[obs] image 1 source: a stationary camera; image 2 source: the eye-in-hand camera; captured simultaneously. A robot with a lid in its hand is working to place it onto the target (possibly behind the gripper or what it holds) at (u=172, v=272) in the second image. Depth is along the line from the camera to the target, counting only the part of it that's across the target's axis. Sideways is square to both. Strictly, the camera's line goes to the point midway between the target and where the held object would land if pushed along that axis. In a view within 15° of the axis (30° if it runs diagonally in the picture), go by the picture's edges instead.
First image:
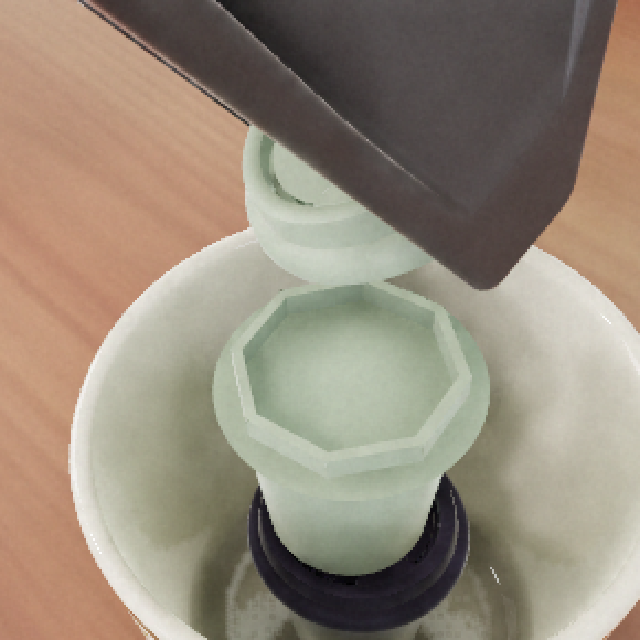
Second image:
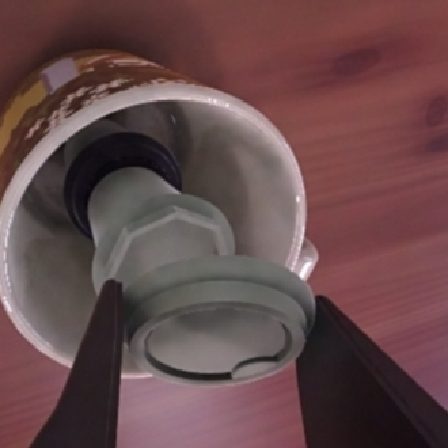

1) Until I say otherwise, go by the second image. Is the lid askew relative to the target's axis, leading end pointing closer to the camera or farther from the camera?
Closer
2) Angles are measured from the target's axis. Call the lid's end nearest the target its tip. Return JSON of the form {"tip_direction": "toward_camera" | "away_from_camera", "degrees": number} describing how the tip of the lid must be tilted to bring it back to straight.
{"tip_direction": "away_from_camera", "degrees": 14}
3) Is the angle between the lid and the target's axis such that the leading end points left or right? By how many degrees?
26° right
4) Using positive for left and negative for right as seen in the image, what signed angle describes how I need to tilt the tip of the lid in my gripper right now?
26°
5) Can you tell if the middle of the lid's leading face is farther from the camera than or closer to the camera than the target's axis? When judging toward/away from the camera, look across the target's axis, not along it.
Closer
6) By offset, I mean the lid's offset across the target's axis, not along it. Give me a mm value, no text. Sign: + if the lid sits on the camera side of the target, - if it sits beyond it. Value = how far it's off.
8
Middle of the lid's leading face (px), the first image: (398, 143)
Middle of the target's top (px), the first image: (347, 362)
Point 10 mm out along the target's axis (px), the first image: (347, 312)
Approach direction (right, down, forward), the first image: [0.18, 0.57, 0.80]
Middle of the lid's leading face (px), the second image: (214, 313)
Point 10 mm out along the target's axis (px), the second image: (187, 294)
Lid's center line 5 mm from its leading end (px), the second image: (216, 338)
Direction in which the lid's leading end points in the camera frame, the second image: [-0.04, -0.77, 0.64]
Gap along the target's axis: 30 mm
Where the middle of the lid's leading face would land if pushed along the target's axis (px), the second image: (164, 240)
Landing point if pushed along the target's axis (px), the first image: (389, 319)
